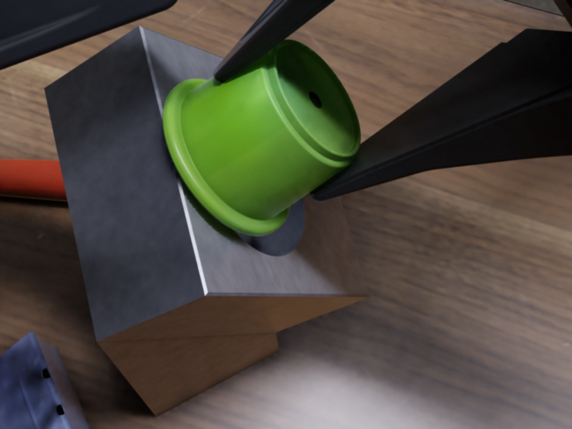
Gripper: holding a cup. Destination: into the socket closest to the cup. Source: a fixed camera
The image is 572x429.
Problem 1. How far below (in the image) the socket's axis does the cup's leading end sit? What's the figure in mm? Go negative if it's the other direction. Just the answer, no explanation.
-8.3
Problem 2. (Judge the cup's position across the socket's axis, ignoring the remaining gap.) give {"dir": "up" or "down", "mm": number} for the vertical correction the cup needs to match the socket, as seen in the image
{"dir": "down", "mm": 8.3}
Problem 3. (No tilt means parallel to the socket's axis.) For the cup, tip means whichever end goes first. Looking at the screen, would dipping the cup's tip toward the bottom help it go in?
No
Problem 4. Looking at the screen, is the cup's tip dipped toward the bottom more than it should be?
Yes
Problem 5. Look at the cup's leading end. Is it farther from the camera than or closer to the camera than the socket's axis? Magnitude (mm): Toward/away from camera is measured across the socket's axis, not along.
closer, 14.2 mm
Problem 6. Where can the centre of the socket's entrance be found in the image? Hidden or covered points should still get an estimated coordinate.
(253, 176)
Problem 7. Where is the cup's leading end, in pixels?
(226, 158)
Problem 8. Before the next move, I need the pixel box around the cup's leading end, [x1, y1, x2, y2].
[161, 82, 285, 237]
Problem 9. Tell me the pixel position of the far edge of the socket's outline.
(288, 157)
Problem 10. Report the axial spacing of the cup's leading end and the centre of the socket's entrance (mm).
3.0 mm
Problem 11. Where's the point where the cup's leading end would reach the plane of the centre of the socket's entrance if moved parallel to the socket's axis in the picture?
(219, 162)
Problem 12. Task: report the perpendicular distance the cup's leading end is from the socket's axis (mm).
16.5 mm
